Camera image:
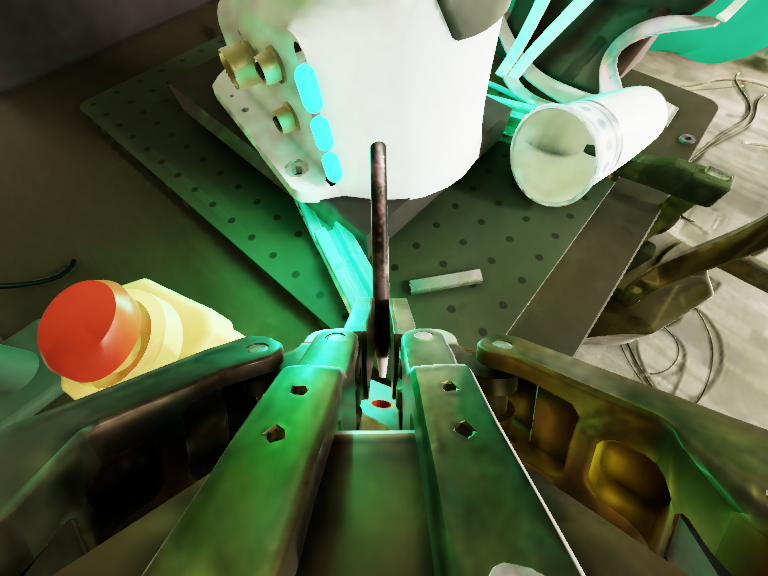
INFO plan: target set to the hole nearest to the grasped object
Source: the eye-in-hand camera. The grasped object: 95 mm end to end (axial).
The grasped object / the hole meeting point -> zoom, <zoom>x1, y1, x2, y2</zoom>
<zoom>330, 270, 480, 420</zoom>
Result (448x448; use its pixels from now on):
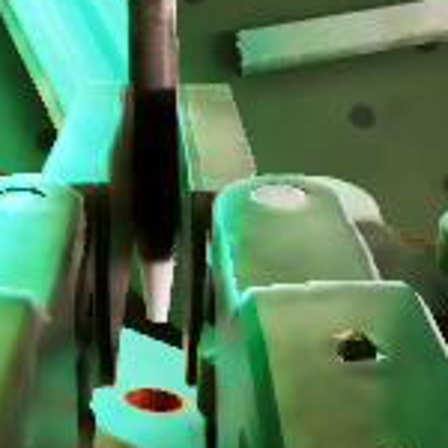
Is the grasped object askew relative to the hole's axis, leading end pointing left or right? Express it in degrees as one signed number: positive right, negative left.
3
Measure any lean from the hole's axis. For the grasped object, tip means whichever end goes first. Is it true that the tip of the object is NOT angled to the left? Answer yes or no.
yes
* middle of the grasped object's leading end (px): (157,321)
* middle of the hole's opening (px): (153,399)
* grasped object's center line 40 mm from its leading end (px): (151,27)
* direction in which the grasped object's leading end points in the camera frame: [0.02, 1.00, -0.01]
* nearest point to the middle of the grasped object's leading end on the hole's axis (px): (156,320)
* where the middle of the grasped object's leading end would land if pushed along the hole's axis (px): (154,400)
